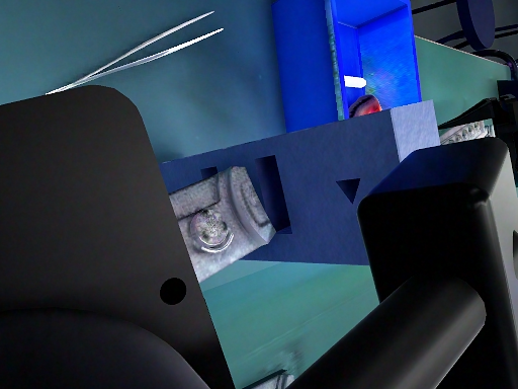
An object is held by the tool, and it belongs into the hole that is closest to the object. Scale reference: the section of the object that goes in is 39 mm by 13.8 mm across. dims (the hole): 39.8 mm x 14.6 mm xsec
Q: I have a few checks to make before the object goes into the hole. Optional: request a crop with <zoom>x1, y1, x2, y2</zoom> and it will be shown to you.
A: <zoom>170, 90, 330, 250</zoom>
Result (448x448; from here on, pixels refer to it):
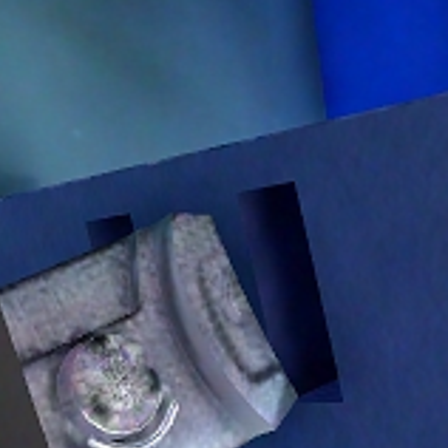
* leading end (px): (231, 316)
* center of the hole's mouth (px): (289, 296)
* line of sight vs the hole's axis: 44°
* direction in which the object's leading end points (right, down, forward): [0.70, -0.34, 0.63]
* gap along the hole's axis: 14.7 mm
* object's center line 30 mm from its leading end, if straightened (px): (96, 365)
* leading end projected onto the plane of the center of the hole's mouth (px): (287, 295)
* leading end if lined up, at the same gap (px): (232, 316)
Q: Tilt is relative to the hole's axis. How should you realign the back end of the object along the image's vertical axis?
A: Tilt it up
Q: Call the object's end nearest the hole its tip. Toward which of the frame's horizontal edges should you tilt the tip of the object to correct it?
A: Toward the bottom edge
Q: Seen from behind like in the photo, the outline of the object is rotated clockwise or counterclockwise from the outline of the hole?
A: counterclockwise
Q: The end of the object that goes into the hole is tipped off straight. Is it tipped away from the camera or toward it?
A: toward
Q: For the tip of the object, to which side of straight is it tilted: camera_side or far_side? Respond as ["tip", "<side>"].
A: ["tip", "camera_side"]
